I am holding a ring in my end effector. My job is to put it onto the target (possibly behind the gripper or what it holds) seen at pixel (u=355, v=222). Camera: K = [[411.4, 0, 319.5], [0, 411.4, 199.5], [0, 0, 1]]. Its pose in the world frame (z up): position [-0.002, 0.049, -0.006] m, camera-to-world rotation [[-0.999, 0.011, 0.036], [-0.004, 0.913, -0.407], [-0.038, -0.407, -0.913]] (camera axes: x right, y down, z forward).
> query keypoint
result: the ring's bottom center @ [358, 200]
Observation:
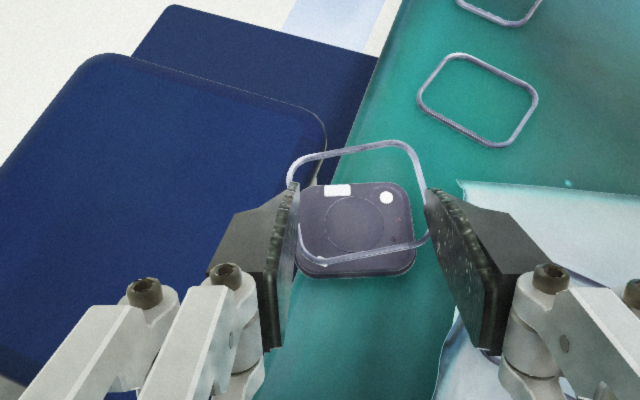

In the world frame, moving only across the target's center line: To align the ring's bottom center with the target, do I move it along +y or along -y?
+y

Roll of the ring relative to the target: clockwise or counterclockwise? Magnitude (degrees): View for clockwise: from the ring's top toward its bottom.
Counterclockwise, 11°

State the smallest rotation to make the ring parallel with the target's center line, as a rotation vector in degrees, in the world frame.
[7, 0, 0]

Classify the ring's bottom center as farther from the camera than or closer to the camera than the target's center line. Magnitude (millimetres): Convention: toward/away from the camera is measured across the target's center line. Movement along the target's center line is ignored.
Farther, 3 mm

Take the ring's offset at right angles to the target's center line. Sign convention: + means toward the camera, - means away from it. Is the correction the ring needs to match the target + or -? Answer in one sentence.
The correction is +.

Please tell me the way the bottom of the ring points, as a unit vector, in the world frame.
[0.01, -0.11, -0.99]

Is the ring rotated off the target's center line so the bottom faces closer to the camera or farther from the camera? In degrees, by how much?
Farther, 6°

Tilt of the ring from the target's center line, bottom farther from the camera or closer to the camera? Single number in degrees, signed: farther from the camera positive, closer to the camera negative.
6

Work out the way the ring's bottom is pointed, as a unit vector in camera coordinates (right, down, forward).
[0.03, 0.30, 0.95]

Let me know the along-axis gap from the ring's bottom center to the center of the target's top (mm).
12 mm

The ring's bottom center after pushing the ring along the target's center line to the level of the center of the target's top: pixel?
[357, 214]

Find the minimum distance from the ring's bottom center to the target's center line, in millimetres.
3 mm
